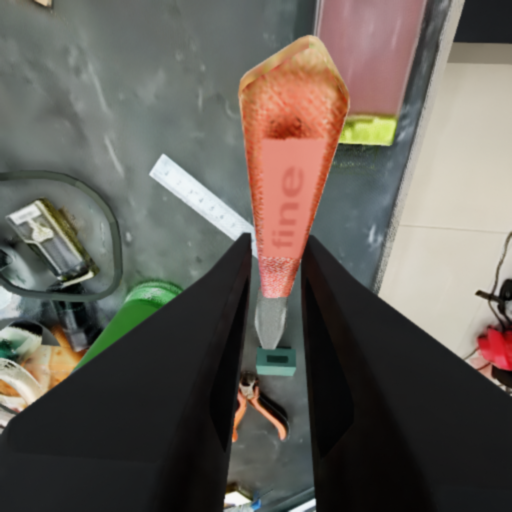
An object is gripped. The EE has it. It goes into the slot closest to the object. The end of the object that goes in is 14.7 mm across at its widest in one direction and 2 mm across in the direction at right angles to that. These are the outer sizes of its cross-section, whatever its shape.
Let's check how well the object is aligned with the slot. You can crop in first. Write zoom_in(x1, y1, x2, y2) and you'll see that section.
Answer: zoom_in(210, 300, 310, 400)
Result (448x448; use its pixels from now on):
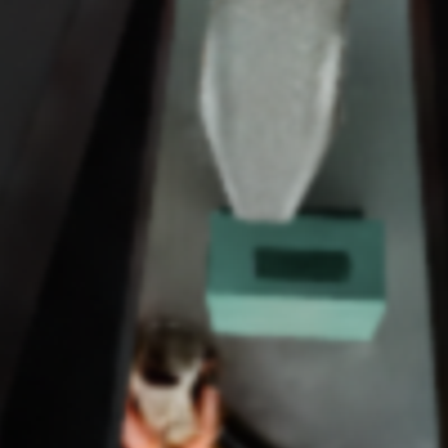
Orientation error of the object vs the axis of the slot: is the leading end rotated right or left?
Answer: left
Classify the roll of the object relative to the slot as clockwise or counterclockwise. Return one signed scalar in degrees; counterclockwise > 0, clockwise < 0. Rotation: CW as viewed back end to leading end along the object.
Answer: 0
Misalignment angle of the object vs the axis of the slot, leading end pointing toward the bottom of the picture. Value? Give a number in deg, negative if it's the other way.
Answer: 1
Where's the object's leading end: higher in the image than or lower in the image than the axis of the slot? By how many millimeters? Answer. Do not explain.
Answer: 2.5 mm higher
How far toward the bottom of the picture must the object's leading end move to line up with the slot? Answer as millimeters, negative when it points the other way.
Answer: 2.5
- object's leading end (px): [262, 216]
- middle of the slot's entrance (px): [300, 265]
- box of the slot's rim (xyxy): [250, 247, 351, 283]
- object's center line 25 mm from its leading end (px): [267, 169]
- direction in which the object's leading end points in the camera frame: [0.01, 0.55, 0.83]
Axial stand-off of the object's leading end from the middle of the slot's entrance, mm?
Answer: Unclear from nearly end-on: probably 20 to 45 mm. A side view would settle it.
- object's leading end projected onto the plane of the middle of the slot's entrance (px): [263, 251]
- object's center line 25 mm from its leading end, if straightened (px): [262, 172]
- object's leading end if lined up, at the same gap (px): [304, 231]
